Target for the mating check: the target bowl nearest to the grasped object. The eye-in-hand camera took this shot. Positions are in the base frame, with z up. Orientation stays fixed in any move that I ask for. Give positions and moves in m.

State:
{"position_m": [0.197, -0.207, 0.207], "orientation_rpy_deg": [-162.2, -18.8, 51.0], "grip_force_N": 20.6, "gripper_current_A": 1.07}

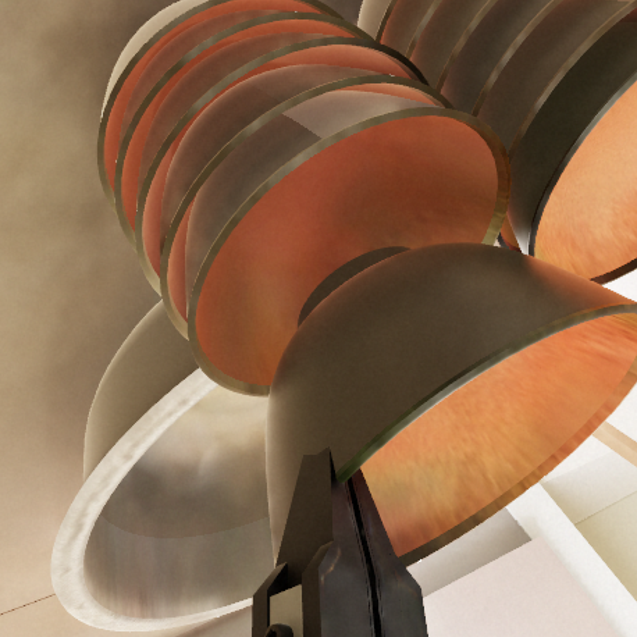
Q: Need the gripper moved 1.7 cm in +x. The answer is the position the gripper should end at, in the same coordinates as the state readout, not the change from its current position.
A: [0.214, -0.207, 0.207]
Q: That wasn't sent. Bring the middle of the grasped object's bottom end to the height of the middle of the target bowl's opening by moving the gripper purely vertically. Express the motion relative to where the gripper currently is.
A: [0.000, 0.000, -0.005]
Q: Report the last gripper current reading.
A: 1.07 A
